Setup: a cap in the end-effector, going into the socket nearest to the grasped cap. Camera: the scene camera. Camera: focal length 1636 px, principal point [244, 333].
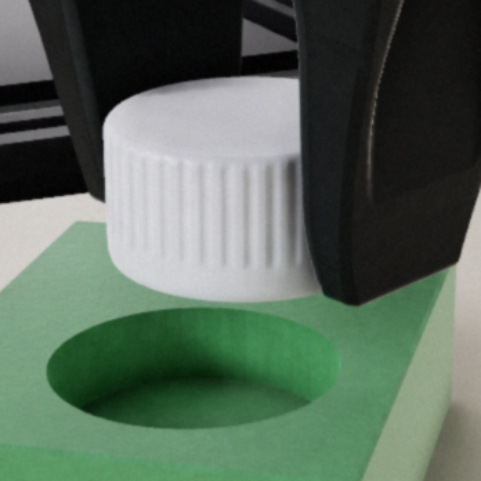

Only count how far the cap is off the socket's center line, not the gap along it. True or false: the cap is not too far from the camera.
False

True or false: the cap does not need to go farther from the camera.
True

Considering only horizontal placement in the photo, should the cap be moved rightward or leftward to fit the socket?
It should be moved leftward.

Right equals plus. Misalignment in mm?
7.1 mm

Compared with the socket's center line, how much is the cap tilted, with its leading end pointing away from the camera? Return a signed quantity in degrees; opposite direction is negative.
2

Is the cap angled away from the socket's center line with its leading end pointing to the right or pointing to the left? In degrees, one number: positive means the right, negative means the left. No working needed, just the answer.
0
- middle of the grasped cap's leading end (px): [246, 247]
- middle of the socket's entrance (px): [193, 363]
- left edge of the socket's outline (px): [46, 366]
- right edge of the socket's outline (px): [340, 360]
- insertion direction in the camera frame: [0.01, 0.92, 0.39]
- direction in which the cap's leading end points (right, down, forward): [0.01, 0.91, 0.42]
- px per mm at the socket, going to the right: 7.8
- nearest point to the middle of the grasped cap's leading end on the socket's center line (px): [191, 270]
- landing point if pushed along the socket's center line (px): [248, 338]
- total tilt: 2°
